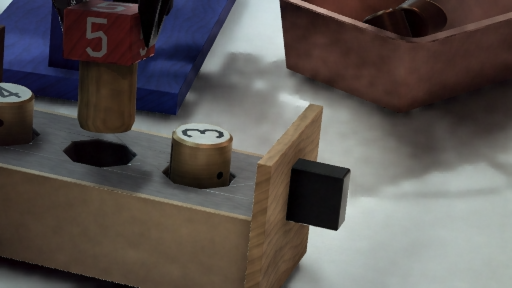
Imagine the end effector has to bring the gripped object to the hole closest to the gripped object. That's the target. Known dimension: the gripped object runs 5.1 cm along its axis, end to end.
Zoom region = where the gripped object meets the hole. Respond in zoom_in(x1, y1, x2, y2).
zoom_in(0, 0, 280, 280)
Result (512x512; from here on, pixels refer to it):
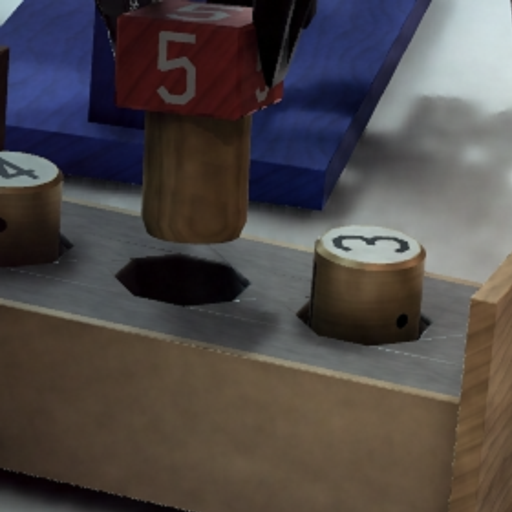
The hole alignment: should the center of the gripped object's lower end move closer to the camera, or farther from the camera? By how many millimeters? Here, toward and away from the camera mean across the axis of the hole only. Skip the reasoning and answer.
2 mm closer
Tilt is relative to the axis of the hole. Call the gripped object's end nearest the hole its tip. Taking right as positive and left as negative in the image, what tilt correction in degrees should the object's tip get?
-2°
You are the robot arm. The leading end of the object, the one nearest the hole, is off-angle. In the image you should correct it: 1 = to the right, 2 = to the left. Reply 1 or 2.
2
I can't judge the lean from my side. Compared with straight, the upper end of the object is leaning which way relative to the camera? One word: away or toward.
away
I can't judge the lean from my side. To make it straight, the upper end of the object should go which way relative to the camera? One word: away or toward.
toward
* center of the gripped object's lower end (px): (193,234)
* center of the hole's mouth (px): (182,279)
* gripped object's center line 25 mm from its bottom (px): (198,126)
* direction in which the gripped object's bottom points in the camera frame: [-0.06, 0.97, 0.22]
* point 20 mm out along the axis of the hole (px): (188,198)
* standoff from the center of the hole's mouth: 11 mm
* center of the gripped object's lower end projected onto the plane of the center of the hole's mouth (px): (190,277)
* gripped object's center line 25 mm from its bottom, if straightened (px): (201,131)
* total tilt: 10 degrees
